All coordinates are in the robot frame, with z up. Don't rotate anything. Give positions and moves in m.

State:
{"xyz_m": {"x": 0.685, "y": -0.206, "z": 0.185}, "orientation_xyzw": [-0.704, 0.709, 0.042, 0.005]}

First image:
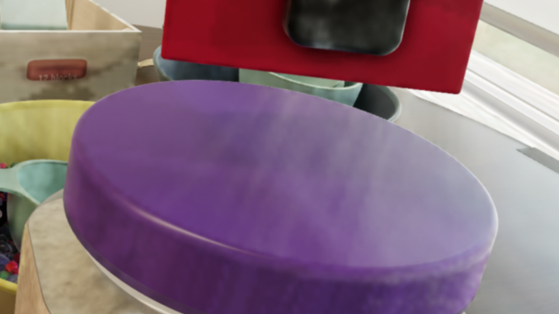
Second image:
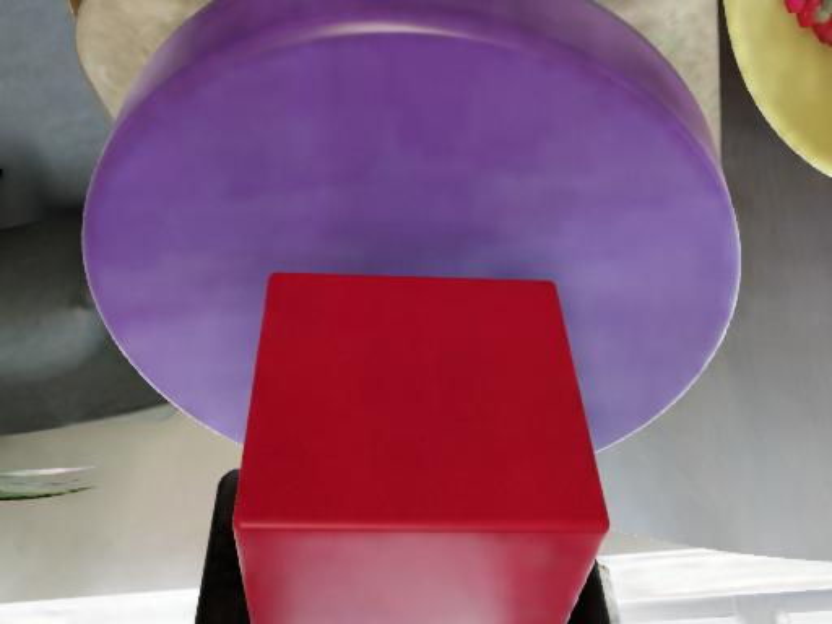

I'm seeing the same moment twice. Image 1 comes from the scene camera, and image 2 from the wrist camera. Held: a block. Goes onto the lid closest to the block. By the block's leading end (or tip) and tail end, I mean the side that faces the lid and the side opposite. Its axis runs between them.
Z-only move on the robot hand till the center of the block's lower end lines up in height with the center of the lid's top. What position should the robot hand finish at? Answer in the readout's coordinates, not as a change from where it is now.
{"x": 0.685, "y": -0.206, "z": 0.163}
